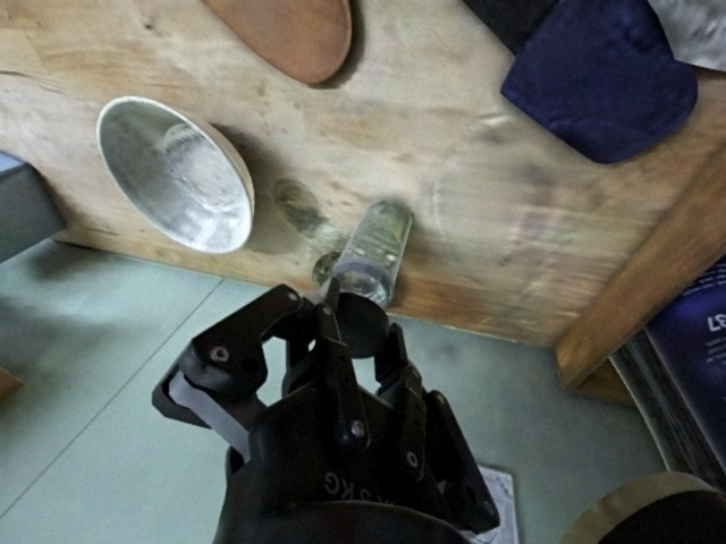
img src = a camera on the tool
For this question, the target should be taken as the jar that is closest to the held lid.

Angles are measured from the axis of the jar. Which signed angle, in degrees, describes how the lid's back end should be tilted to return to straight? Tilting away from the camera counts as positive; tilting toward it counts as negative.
+4°
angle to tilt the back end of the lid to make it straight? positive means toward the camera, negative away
-4°
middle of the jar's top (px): (357, 293)
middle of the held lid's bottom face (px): (351, 320)
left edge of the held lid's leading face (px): (315, 307)
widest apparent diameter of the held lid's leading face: 77 px
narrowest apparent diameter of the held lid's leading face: 49 px
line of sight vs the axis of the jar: 49°
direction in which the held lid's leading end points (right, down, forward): [0.21, -0.62, 0.75]
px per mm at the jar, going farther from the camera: 0.9
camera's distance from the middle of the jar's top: 20.1 cm
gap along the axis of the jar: 2.06 cm
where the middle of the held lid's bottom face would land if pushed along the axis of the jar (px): (359, 297)
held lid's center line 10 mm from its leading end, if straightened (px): (347, 332)
